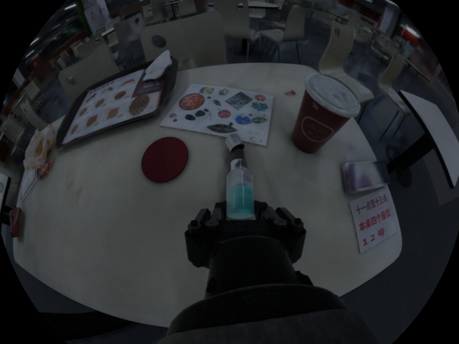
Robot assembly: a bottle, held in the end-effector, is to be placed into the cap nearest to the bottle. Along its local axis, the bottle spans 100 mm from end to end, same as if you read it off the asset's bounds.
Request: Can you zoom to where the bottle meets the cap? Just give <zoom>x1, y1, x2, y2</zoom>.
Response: <zoom>190, 110, 290, 210</zoom>
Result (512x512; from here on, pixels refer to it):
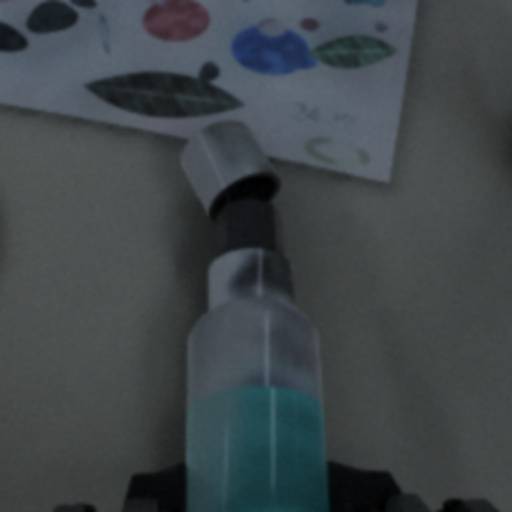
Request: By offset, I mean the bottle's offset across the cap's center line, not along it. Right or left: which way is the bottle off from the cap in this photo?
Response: It's off to the left.
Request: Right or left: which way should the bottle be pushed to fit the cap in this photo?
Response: It should be pushed to the right.
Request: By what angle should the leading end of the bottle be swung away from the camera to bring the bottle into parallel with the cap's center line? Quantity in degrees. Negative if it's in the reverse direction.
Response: -13
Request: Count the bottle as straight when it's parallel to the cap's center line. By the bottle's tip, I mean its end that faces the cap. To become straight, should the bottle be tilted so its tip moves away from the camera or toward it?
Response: It should be tilted so its tip moves toward the camera.
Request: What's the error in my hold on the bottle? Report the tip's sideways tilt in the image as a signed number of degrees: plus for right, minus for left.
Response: 22°
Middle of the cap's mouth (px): [245, 198]
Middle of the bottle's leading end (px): [249, 217]
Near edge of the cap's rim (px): [236, 183]
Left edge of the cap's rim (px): [215, 215]
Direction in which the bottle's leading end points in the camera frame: [0.00, -0.87, 0.49]
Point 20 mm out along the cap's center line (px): [274, 249]
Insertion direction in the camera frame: [-0.41, -0.83, 0.38]
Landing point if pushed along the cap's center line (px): [239, 200]
